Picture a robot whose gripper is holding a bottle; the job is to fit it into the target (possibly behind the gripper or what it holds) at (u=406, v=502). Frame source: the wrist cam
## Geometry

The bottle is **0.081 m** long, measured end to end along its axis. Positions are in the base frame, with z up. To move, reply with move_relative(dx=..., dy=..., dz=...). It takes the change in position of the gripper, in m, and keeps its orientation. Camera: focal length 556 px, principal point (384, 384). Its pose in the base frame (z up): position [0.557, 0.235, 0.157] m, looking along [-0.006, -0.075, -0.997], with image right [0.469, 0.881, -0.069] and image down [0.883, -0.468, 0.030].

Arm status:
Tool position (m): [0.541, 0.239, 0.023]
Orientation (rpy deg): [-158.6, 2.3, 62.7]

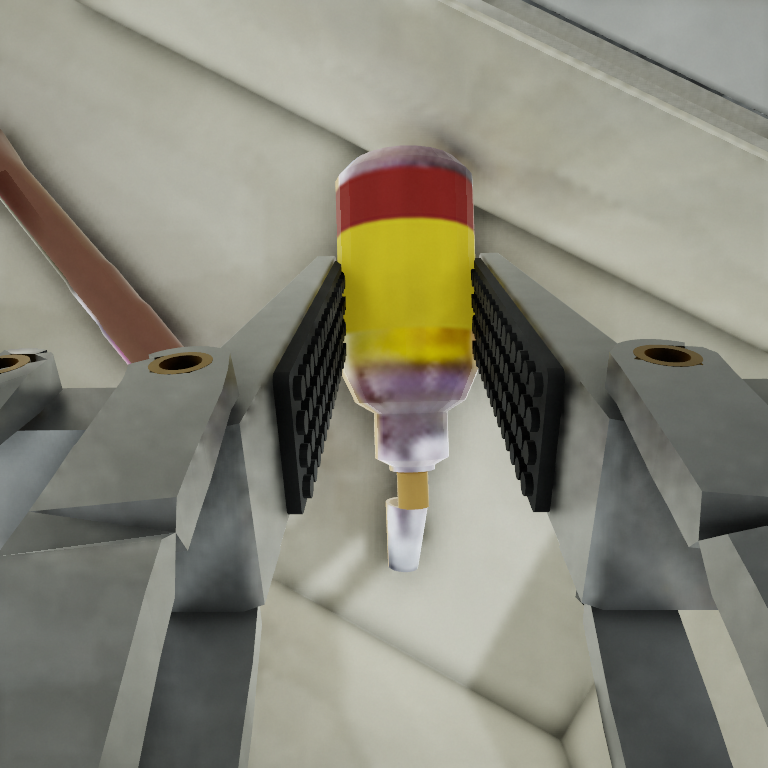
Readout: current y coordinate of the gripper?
0.239 m

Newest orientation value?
[-158.6, 2.3, 62.7]
